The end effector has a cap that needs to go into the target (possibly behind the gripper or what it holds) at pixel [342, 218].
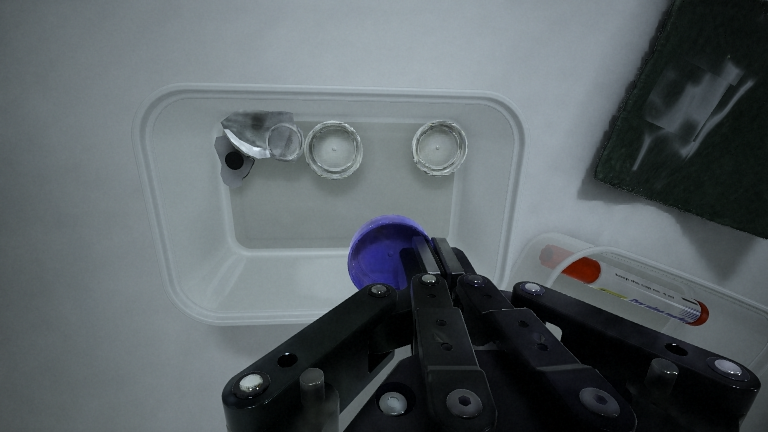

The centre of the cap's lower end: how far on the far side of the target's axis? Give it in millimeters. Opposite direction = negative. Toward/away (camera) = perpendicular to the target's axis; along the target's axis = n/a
18.1

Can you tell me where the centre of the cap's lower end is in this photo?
[390, 253]

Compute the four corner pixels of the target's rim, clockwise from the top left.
[128, 88], [532, 98], [498, 312], [176, 323]

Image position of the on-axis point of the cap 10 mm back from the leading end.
[392, 262]

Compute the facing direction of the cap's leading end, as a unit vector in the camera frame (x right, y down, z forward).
[-0.07, -0.33, 0.94]

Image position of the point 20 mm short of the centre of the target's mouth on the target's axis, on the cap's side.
[341, 235]

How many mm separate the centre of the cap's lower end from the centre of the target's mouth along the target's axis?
5.4 mm

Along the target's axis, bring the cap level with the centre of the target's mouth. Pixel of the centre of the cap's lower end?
[389, 248]
